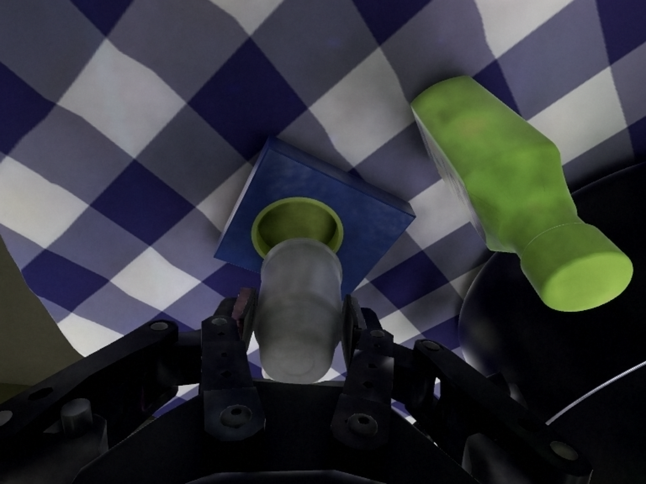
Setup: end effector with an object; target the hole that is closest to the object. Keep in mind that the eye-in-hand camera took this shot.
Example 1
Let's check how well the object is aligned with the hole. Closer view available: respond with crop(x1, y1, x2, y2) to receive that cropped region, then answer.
crop(140, 164, 460, 484)
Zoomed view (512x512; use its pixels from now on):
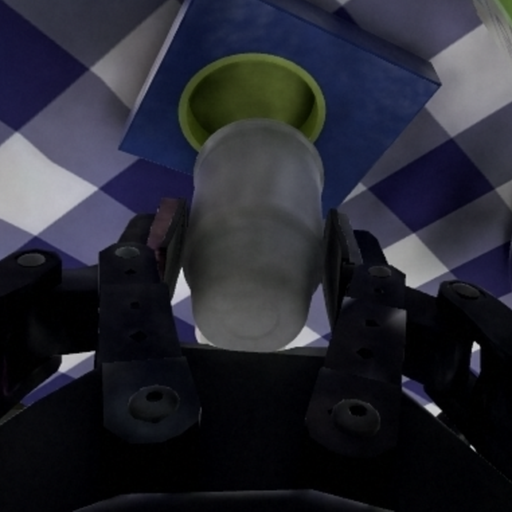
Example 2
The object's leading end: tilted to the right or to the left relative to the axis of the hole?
Right
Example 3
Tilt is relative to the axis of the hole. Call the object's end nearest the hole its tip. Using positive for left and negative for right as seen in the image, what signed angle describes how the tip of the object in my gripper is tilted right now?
-3.0°
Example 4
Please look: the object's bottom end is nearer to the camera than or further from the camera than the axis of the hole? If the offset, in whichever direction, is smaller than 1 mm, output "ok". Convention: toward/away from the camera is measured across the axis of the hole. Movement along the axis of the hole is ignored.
Further
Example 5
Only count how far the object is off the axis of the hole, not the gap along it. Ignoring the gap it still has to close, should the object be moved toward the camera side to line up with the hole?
Yes
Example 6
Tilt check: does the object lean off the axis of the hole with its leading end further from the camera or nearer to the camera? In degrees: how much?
14.7° further
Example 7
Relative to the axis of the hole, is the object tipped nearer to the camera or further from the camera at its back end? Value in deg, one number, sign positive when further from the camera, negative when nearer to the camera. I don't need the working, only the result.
-14.7
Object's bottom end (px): (259, 176)
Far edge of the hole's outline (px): (254, 164)
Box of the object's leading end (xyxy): [194, 117, 323, 230]
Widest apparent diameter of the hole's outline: 132 px
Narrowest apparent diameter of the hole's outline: 104 px
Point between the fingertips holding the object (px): (255, 231)
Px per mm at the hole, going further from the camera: 2.2
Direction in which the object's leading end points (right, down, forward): [-0.02, -0.40, 0.91]
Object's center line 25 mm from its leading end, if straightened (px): (261, 230)
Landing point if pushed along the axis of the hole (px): (257, 144)
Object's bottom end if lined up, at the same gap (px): (253, 147)
